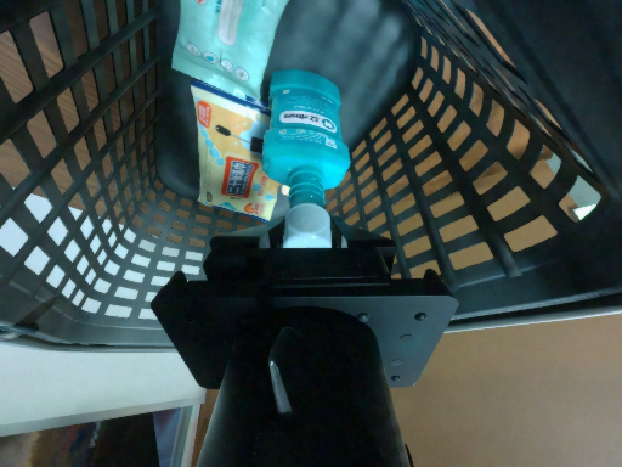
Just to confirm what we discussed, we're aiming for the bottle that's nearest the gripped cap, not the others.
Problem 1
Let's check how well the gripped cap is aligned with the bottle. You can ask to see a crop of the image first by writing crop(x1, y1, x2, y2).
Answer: crop(250, 160, 380, 290)
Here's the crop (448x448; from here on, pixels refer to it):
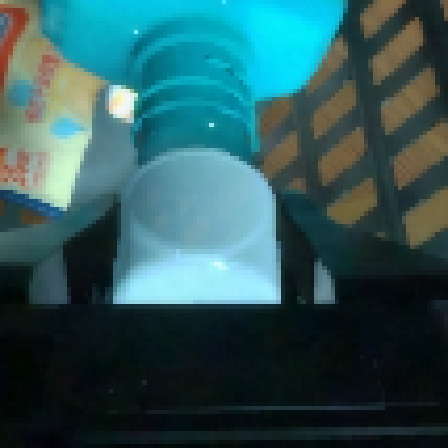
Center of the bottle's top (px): (195, 164)
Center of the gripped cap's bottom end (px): (196, 199)
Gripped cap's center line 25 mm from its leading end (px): (196, 287)
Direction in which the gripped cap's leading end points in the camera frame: [-0.01, -0.75, 0.66]
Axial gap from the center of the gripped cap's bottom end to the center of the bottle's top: 7.6 mm
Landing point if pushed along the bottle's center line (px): (196, 170)

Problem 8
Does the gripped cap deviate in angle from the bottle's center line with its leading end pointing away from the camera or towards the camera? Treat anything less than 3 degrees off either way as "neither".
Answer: Away
